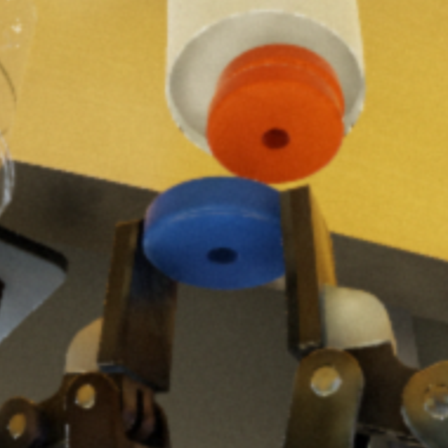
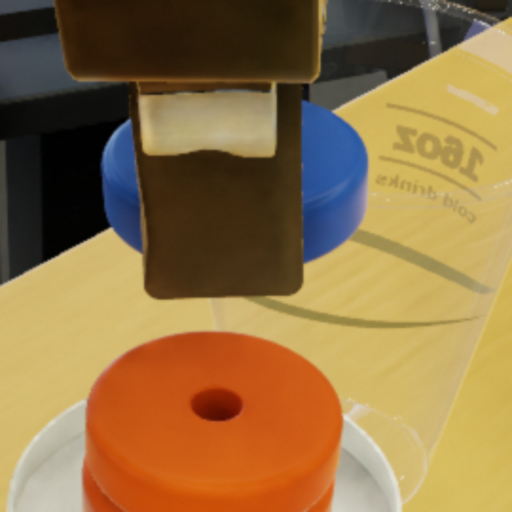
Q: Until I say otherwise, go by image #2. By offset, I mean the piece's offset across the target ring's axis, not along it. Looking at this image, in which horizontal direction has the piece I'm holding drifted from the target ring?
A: To the right.
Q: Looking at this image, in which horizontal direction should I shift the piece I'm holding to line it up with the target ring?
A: To the left.
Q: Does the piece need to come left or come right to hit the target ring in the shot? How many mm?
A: Left, 1 mm
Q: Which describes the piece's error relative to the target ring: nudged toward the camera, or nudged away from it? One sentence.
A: It's nudged away from the camera.
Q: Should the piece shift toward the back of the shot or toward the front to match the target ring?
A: Toward the front
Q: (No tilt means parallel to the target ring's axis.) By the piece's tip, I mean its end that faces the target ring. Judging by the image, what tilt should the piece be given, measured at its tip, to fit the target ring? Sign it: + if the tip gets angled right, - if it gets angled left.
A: -5°
